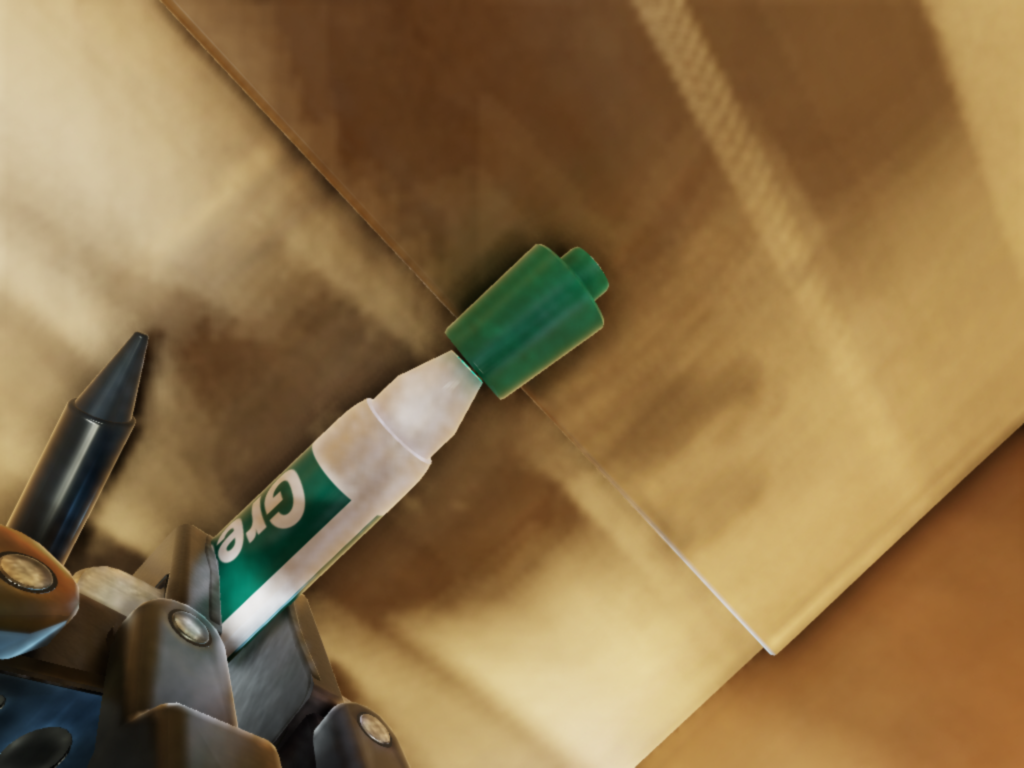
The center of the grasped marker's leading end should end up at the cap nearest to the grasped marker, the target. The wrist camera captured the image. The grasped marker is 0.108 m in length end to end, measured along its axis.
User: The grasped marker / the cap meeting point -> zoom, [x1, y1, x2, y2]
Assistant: [270, 290, 560, 580]
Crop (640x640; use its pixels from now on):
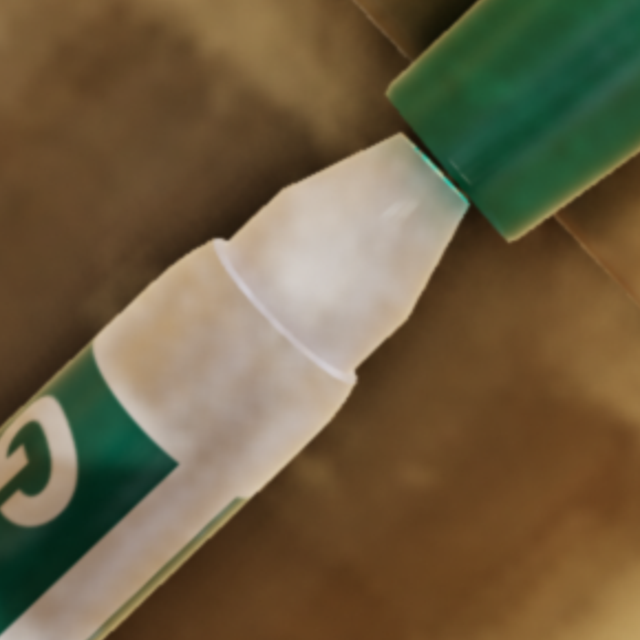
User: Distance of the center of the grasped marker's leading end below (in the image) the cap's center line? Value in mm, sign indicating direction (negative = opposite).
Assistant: -0.6
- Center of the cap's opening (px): (447, 168)
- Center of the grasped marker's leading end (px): (435, 168)
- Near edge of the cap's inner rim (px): (445, 169)
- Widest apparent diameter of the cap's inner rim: 179 px
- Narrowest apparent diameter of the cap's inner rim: 4 px
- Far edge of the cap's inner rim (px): (448, 166)
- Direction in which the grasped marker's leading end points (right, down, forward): [0.72, -0.69, 0.00]
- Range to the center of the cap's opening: 11.0 cm
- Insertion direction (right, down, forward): [0.77, -0.64, 0.01]
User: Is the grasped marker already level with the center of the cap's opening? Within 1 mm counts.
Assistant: Yes
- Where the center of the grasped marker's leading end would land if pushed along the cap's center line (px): (442, 162)
